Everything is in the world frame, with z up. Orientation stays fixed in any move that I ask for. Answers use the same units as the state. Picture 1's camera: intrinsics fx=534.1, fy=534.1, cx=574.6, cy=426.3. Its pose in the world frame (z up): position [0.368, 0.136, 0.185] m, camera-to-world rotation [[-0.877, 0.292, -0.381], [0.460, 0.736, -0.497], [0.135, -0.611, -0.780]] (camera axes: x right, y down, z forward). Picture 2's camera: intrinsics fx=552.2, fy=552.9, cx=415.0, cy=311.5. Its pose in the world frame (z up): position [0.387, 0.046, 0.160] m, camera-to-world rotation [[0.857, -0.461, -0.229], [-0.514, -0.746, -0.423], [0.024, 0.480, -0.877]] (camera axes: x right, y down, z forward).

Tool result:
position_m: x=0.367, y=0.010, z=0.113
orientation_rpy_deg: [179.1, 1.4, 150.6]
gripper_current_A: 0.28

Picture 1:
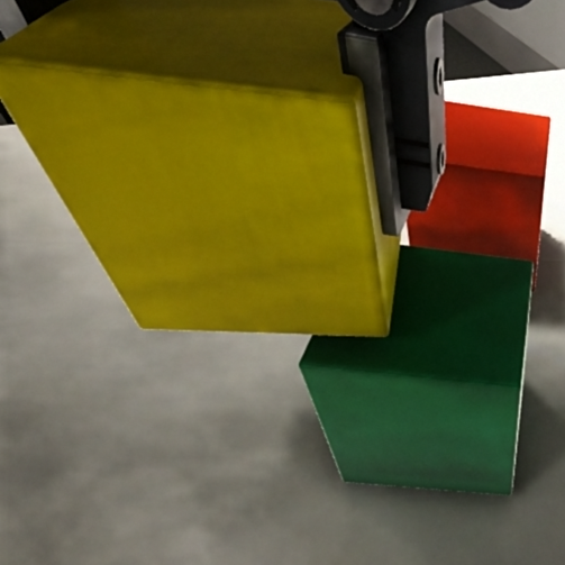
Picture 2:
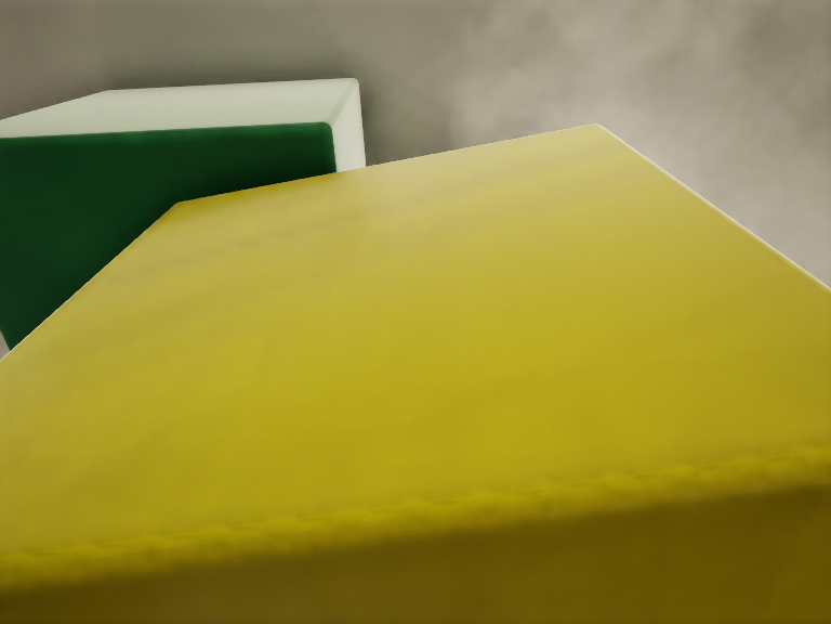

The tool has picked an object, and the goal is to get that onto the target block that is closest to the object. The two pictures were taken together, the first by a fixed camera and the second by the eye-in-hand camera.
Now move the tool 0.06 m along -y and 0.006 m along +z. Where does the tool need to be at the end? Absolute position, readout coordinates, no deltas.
x=0.367, y=-0.050, z=0.119
